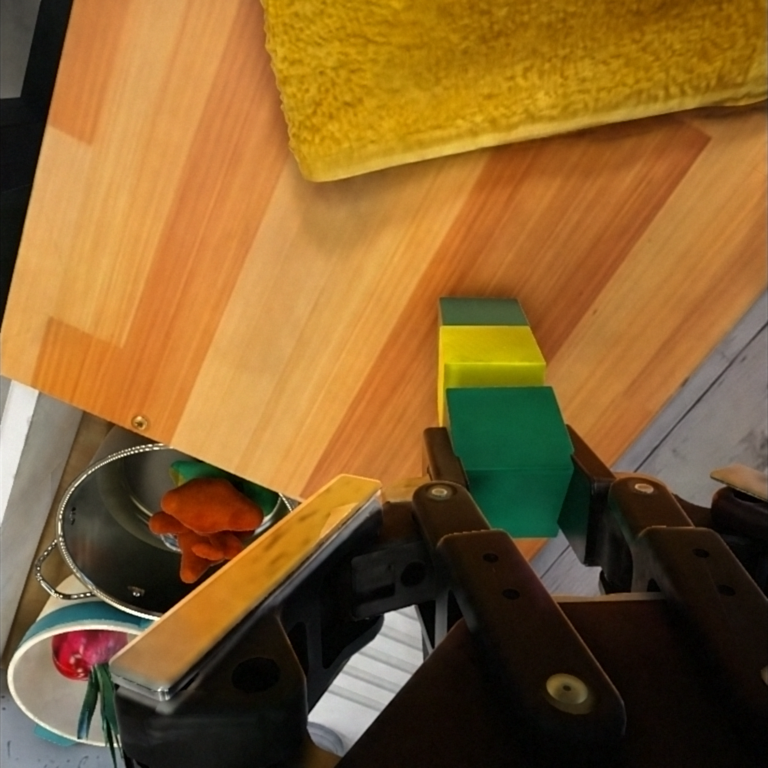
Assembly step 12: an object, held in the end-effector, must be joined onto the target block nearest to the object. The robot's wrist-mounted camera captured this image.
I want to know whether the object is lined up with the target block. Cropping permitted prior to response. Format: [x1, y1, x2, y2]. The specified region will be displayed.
[360, 270, 590, 500]
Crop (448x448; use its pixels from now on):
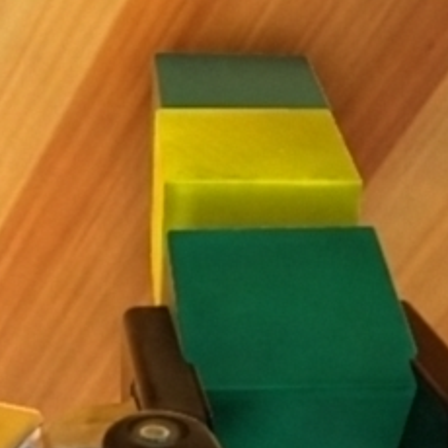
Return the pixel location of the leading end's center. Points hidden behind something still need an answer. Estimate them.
(258, 298)
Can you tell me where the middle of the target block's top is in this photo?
(257, 269)
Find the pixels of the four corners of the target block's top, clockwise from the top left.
(163, 181), (365, 182), (344, 350), (157, 349)
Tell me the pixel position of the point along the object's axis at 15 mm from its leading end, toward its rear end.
(275, 376)
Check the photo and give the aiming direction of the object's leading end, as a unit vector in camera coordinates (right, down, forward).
[-0.02, -0.67, 0.74]
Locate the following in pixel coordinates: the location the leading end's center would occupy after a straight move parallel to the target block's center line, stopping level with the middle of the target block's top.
(253, 272)
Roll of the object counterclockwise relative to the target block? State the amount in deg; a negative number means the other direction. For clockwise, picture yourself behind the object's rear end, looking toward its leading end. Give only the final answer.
-1
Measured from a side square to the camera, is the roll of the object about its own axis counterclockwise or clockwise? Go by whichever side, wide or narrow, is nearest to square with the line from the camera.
Clockwise
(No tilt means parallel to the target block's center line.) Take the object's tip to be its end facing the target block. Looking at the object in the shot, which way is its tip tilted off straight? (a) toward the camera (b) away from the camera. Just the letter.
a
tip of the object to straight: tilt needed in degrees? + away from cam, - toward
+15°
